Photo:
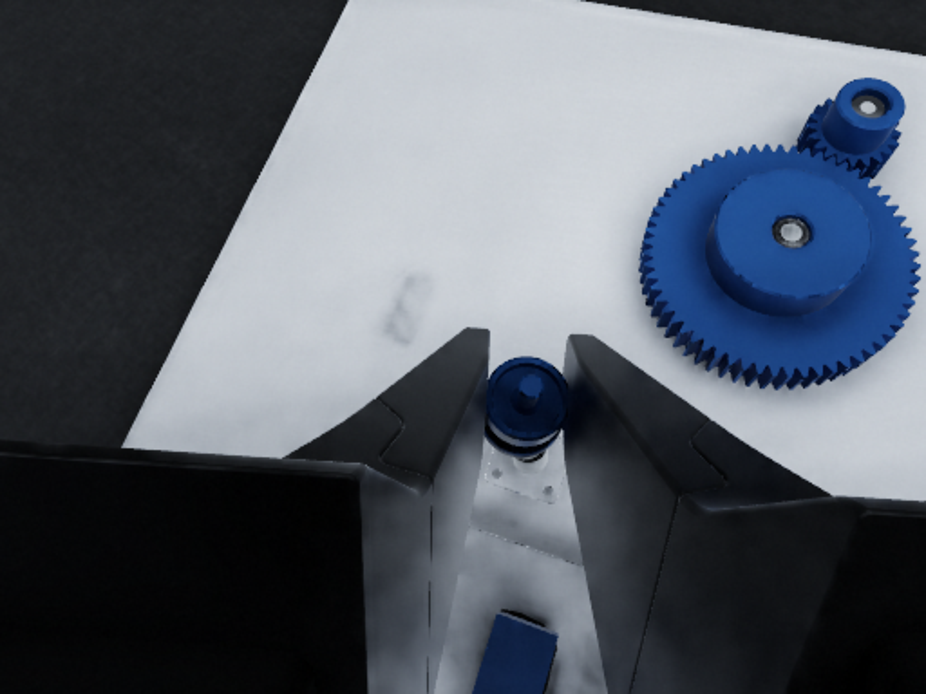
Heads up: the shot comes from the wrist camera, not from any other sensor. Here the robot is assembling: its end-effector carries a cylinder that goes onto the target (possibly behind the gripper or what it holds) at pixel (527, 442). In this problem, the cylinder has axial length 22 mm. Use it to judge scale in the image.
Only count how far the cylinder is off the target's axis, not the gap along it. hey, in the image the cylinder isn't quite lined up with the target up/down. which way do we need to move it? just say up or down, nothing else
up

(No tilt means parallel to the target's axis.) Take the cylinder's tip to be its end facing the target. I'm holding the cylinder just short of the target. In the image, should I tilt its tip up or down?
Down

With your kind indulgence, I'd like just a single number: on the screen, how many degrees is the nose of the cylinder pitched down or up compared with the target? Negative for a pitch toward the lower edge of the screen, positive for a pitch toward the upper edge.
+3.4°

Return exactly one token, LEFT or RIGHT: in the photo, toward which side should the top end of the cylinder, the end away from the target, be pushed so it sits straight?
LEFT
